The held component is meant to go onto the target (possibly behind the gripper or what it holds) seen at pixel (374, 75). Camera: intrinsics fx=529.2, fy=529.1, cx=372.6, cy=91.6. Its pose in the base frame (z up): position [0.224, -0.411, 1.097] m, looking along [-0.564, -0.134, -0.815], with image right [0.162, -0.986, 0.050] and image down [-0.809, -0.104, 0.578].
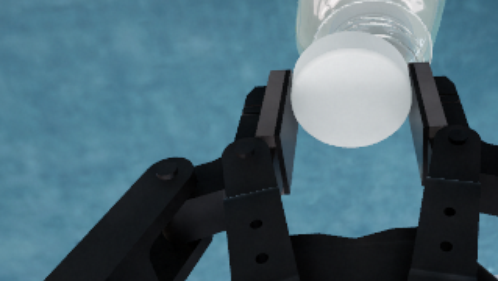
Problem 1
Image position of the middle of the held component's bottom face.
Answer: [351, 82]
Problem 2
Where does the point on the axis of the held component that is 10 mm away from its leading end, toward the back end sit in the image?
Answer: [351, 99]
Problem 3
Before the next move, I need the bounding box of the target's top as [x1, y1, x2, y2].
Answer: [327, 34, 421, 112]
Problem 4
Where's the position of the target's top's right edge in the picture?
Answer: [421, 72]
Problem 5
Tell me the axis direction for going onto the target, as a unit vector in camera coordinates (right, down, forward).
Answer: [-0.05, -0.58, 0.81]
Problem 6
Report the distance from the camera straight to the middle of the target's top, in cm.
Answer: 18.2 cm
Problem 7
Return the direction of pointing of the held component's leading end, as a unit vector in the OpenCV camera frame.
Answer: [-0.05, -0.57, 0.82]
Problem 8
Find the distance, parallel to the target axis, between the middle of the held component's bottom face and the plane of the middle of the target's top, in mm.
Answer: 5 mm
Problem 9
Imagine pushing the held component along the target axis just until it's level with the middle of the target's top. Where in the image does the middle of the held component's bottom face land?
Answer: [351, 74]
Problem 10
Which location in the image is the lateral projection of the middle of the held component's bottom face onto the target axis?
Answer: [374, 83]
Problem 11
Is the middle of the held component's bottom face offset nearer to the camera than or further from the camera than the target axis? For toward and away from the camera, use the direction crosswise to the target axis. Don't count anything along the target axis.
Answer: Nearer
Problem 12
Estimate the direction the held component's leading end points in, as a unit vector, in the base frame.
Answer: [-0.01, 0.00, -1.00]
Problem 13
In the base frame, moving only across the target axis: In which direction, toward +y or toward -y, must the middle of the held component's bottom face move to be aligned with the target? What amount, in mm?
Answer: 8 mm -y
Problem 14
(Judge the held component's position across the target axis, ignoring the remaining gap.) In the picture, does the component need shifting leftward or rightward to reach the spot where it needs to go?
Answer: It needs shifting rightward.
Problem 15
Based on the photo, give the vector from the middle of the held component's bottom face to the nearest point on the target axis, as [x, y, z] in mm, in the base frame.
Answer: [0.6, -7.9, 0.0]
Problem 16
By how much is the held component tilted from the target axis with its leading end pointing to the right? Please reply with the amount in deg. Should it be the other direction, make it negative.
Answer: 0
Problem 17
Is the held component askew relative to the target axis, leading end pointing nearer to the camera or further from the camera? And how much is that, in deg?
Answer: 1 deg further
